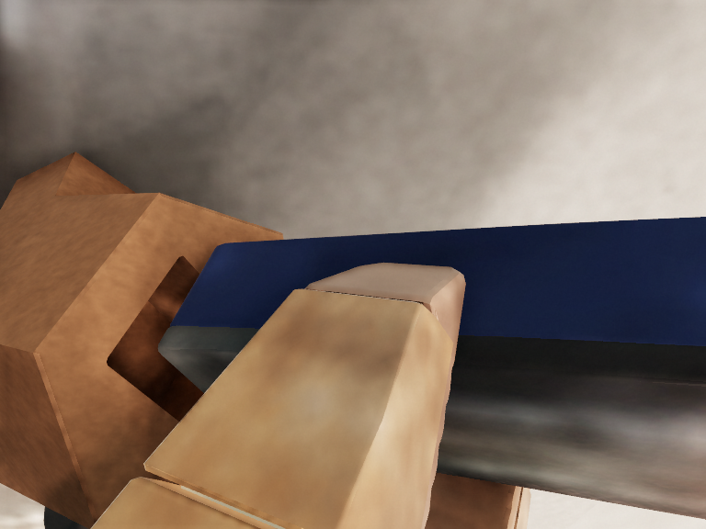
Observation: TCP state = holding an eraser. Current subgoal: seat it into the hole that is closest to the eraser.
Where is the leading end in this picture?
(235, 348)
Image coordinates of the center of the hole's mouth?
(205, 362)
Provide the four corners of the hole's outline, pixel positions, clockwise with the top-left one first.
(181, 253), (280, 361), (227, 459), (103, 362)
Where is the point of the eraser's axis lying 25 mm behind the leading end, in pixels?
(312, 353)
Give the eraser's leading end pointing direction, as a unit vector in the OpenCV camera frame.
[-0.86, 0.02, 0.51]
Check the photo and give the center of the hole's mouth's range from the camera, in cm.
17.1 cm
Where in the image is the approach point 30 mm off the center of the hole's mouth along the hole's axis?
(289, 379)
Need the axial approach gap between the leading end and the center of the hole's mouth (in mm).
8.2
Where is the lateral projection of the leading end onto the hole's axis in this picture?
(226, 366)
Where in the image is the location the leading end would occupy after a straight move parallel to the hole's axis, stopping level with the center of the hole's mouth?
(214, 344)
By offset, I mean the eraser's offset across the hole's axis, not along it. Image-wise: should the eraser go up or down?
Down
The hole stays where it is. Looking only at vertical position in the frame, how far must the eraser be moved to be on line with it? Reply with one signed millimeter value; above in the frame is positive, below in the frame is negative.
-5.0 mm
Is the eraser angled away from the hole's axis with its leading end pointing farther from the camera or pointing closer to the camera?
closer
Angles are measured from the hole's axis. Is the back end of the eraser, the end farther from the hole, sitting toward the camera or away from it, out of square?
Away from it
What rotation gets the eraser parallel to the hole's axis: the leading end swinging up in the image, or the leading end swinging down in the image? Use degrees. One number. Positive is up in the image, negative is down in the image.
5
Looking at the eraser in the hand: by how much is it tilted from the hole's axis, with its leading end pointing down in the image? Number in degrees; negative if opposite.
5
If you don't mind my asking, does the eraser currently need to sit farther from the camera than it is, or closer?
closer
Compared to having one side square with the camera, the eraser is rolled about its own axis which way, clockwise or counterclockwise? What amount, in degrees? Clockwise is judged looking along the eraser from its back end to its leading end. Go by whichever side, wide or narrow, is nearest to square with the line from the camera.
31° clockwise
